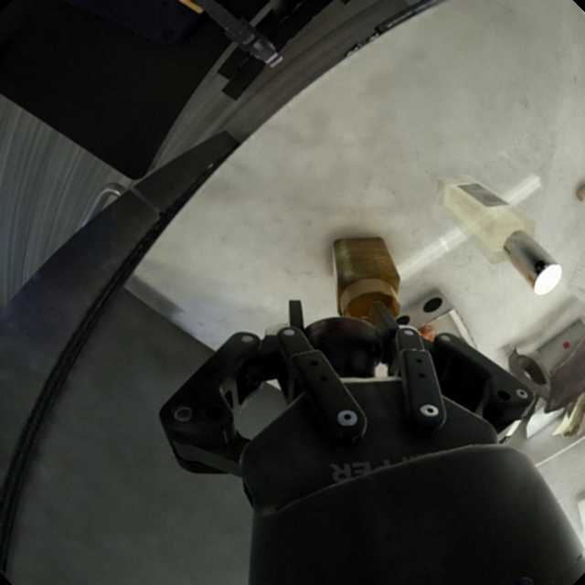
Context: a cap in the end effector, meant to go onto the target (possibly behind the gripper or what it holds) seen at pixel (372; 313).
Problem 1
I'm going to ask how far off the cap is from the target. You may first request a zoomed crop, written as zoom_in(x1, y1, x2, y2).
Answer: zoom_in(220, 220, 440, 440)
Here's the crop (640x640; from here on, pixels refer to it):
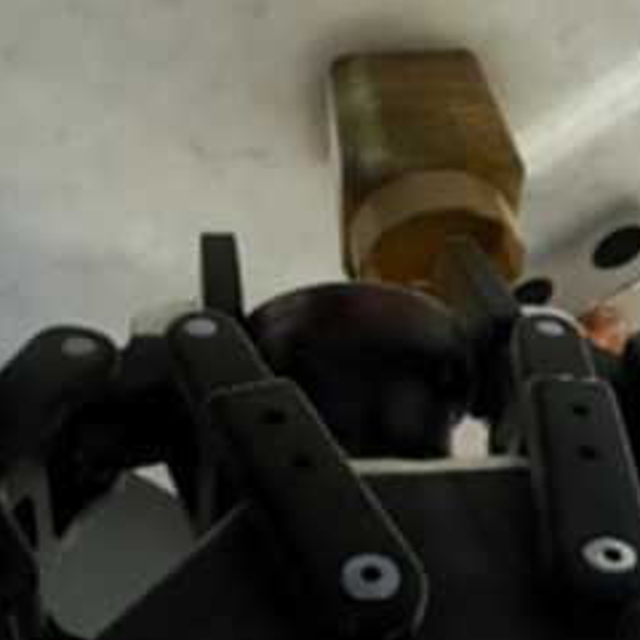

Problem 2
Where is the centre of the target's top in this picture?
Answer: [442, 272]

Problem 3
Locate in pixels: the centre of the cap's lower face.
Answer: [346, 348]

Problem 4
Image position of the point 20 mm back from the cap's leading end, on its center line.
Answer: [350, 437]

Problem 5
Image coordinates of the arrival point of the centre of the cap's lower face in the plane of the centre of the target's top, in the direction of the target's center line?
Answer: [334, 255]

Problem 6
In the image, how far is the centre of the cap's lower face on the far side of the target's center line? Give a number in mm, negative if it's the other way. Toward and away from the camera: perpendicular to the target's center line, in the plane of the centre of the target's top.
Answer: -12.1

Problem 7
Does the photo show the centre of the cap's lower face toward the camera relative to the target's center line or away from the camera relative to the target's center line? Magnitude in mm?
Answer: toward, 12.1 mm

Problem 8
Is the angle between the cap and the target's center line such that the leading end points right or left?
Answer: right

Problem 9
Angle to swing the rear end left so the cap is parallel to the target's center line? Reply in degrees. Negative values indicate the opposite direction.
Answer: -4

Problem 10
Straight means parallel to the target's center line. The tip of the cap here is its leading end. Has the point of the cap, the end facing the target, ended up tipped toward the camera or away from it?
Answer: Toward the camera

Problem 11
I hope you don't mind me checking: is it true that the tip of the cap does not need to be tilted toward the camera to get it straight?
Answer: Yes

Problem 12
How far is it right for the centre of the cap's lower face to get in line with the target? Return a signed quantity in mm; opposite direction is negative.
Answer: +22.8

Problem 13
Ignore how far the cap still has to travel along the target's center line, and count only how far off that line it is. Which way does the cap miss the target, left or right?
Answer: left
